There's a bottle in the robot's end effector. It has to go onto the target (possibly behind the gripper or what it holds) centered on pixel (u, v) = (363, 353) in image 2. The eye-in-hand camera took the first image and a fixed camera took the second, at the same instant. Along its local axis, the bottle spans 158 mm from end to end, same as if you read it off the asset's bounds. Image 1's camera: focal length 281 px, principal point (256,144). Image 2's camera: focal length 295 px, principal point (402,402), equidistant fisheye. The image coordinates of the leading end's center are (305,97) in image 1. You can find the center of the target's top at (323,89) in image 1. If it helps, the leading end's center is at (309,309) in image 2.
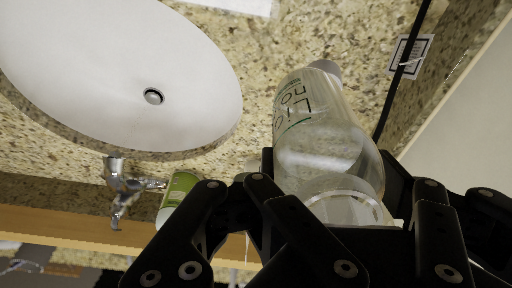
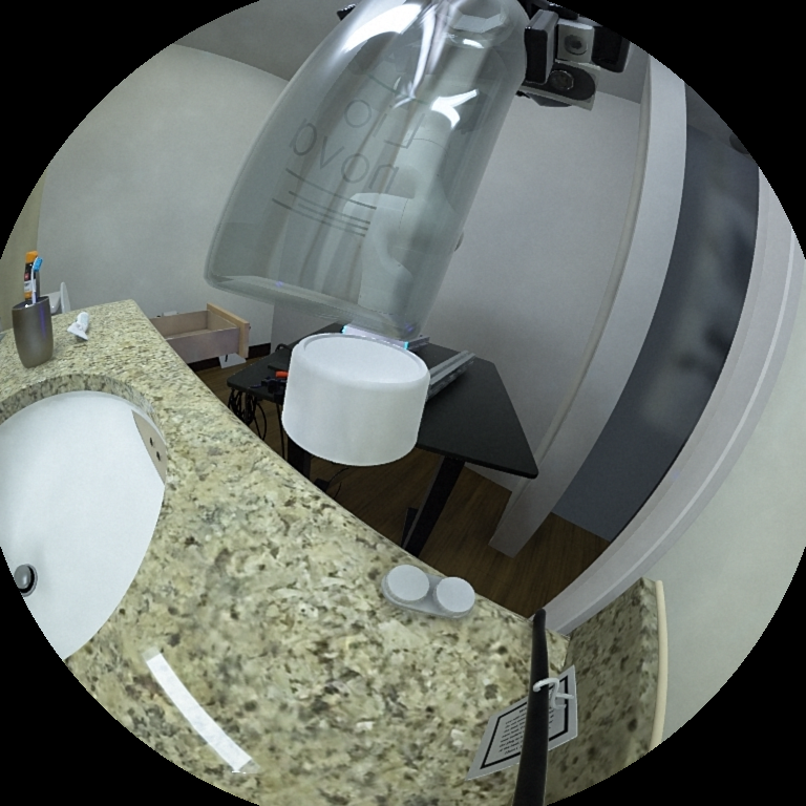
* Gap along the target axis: 7.4 mm
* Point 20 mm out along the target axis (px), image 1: (325,102)
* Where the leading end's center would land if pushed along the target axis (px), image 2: (305,338)

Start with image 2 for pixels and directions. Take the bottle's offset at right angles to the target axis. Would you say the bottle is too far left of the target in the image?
Yes

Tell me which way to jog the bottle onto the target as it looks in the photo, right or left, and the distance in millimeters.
Right, 14.9 millimeters
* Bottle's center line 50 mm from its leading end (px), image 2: (379,139)
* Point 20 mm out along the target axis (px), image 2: (382,271)
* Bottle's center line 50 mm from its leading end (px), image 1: (312,124)
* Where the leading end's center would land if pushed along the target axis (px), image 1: (305,92)

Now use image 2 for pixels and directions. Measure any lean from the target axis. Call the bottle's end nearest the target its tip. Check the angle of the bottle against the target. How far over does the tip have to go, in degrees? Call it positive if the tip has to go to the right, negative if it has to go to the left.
+8°

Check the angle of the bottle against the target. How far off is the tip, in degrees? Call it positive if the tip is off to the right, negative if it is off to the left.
-8°

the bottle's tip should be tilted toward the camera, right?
no

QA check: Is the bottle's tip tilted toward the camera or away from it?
The tip is tilted 11° toward the camera.

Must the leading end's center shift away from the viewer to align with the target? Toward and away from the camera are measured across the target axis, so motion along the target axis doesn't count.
No

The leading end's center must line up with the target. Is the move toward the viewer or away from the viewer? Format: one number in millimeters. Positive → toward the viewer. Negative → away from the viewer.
4.8

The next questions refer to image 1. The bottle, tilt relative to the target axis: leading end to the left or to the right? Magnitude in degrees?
Left, 4 degrees

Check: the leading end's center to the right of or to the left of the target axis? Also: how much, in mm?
Left, 15.7 mm

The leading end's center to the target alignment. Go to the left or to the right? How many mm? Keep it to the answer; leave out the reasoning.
Right, 15.7 mm
